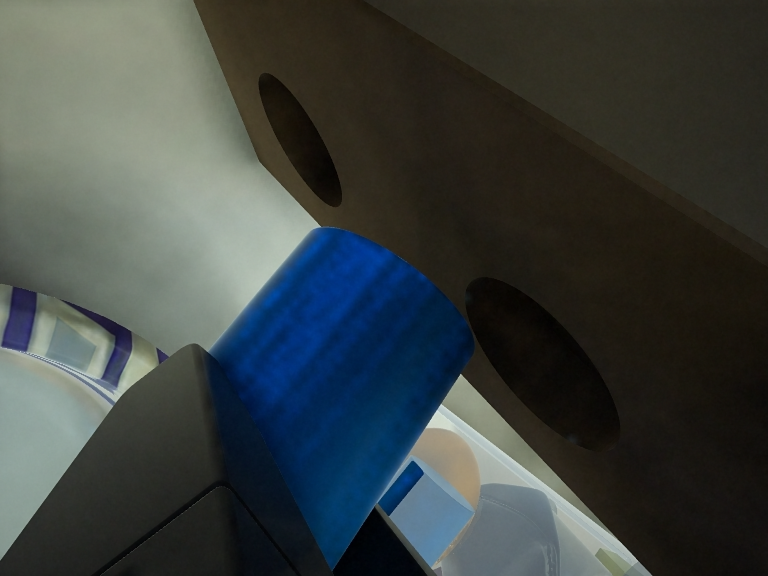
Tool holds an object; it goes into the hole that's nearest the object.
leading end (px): (388, 295)
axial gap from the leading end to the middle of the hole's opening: 11.7 mm
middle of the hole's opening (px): (533, 364)
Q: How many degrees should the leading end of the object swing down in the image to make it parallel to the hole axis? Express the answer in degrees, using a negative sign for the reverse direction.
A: 18
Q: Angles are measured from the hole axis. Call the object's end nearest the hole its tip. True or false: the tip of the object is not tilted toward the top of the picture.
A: False
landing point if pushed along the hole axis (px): (450, 253)
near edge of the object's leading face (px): (408, 261)
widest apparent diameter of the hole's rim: 219 px
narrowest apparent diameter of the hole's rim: 81 px
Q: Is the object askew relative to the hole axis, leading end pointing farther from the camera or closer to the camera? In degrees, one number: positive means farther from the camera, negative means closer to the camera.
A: 3
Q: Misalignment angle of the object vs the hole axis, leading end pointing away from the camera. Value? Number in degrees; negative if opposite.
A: 3
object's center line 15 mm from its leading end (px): (326, 379)
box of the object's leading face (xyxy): [307, 224, 476, 358]
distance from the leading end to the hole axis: 20.5 mm
